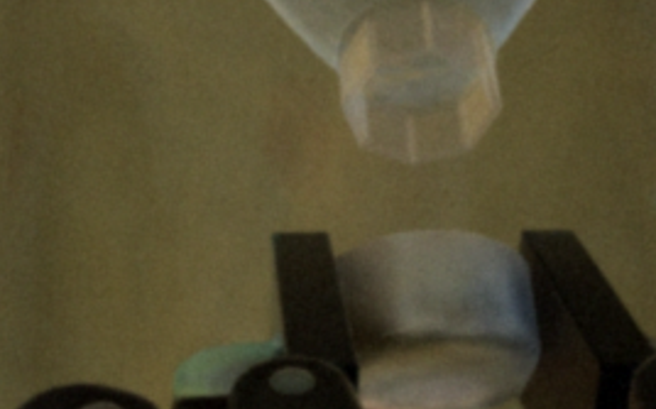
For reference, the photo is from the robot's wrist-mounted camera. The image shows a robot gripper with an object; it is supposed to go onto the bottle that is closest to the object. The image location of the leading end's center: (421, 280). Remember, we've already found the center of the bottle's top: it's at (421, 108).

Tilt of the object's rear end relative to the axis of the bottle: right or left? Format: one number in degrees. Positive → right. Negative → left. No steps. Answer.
0

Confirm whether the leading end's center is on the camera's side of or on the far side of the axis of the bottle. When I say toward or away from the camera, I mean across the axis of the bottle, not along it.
far side

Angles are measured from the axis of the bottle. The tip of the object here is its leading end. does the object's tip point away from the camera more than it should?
no

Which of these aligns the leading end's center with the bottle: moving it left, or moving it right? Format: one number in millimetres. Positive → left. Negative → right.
-2.2

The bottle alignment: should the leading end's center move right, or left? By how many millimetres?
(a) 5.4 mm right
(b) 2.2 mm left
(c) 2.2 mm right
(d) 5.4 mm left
c

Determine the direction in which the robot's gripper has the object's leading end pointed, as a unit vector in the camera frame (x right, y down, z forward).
[-0.02, -0.86, 0.51]

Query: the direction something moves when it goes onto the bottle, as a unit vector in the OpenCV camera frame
[0.01, -0.73, 0.68]

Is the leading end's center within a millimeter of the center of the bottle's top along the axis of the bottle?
no

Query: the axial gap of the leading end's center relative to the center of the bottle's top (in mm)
30.3 mm

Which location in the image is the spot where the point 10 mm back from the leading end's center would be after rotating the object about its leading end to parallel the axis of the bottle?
(427, 341)

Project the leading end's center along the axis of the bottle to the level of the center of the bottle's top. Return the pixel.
(407, 121)
